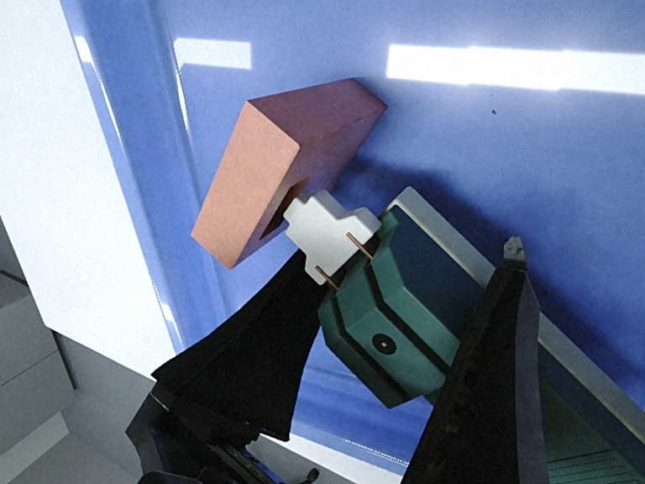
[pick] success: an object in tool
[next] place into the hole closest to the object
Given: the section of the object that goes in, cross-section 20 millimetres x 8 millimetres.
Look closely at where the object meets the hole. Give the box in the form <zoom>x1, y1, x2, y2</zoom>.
<zoom>200, 120, 450, 370</zoom>
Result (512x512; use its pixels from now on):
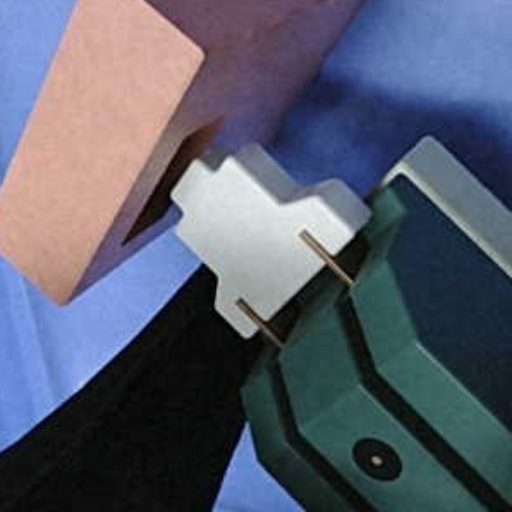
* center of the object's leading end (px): [194, 168]
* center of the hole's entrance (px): [172, 181]
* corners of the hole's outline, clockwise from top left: [183, 138], [229, 111], [164, 216], [118, 249]
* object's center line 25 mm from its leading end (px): [302, 276]
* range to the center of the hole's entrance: 13.0 cm
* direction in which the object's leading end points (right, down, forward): [-0.71, -0.70, 0.06]
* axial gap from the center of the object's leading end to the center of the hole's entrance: 1.3 mm
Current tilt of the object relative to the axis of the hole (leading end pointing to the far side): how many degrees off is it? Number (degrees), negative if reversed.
-1
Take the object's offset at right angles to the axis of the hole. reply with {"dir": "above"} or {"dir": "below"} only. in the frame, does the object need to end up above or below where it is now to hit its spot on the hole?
{"dir": "below"}
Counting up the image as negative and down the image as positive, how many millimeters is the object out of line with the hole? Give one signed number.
-3.9 mm
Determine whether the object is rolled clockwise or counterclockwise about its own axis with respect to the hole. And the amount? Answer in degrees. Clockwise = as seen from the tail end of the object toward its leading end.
counterclockwise, 3°
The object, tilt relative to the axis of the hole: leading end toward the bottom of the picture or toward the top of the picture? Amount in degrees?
up, 4°
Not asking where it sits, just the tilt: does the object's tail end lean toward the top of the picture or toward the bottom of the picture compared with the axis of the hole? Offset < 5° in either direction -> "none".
none
